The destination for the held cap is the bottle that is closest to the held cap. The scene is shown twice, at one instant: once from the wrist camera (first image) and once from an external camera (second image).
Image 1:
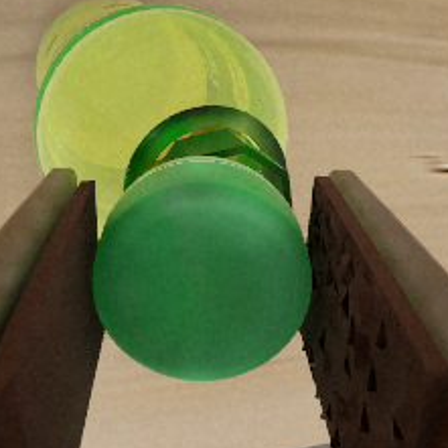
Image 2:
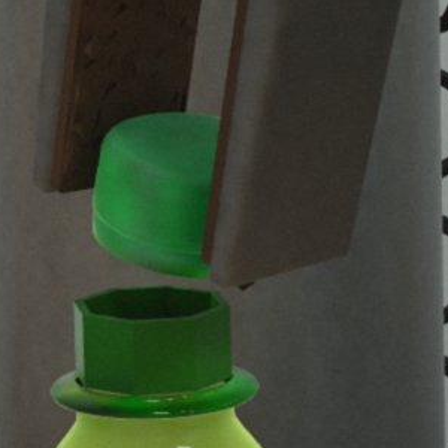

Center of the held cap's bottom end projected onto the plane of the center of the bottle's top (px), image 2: (189, 309)
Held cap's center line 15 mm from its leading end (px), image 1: (202, 294)
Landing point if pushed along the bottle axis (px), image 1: (185, 221)
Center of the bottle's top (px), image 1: (229, 214)
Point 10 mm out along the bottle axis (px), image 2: (149, 239)

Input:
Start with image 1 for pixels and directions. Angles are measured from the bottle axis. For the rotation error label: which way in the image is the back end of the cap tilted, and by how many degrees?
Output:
Left, 14°
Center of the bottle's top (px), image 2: (151, 302)
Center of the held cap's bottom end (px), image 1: (201, 248)

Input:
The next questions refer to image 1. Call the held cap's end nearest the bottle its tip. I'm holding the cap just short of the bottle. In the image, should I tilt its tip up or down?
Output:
Up
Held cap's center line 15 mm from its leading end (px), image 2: (199, 147)
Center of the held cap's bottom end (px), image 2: (187, 238)
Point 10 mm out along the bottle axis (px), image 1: (247, 237)
